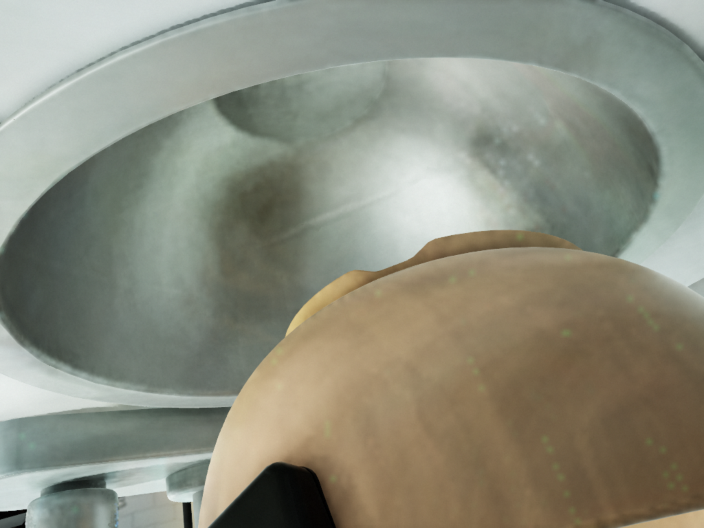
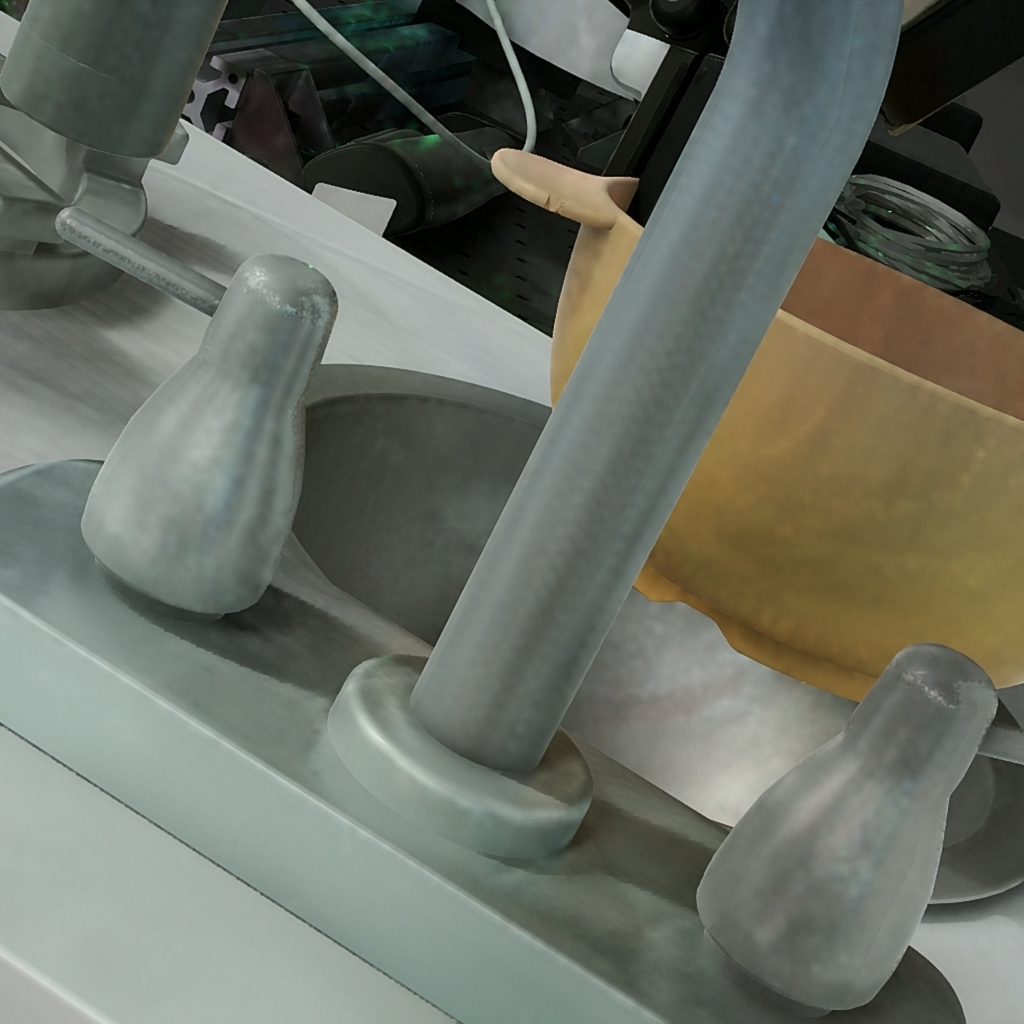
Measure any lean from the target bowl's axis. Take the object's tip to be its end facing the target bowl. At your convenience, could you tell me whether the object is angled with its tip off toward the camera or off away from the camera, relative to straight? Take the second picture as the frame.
Toward

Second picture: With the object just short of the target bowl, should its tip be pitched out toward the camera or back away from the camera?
Back away from the camera

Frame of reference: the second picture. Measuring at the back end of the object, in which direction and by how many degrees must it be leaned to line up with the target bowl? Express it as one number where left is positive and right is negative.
-3°

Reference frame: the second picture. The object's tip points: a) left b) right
b

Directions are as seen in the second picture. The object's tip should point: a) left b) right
a

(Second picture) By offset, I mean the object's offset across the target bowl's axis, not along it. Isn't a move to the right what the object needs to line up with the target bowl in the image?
No

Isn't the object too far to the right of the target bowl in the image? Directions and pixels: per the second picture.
Yes

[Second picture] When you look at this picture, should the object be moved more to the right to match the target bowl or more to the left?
left
